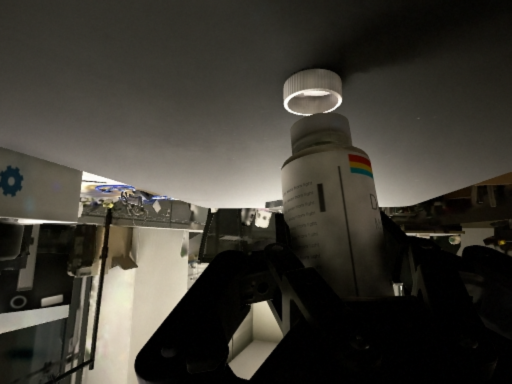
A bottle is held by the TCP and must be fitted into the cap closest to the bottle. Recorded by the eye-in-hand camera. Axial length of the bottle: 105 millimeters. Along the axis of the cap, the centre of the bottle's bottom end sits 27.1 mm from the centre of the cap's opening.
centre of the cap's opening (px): [312, 103]
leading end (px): [319, 128]
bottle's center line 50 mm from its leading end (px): [329, 208]
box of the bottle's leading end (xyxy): [290, 112, 348, 142]
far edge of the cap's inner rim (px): [312, 114]
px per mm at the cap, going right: 1.5
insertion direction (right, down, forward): [0.01, -0.99, 0.16]
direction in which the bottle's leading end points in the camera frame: [-0.05, -0.95, 0.31]
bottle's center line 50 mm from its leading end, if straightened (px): [321, 211]
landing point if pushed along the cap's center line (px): [317, 87]
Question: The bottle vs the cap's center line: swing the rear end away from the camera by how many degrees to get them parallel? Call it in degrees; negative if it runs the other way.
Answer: +8
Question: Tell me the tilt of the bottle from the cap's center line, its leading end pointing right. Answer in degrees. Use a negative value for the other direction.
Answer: -5
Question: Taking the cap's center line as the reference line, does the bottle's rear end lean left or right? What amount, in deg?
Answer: right, 5°
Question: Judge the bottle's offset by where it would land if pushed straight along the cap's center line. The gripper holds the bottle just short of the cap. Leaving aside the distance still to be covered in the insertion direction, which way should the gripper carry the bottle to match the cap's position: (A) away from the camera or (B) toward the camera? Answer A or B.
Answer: A
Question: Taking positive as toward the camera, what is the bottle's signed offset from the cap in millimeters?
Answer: +21.4 mm
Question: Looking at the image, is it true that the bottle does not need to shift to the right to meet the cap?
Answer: Yes
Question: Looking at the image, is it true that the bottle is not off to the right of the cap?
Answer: No
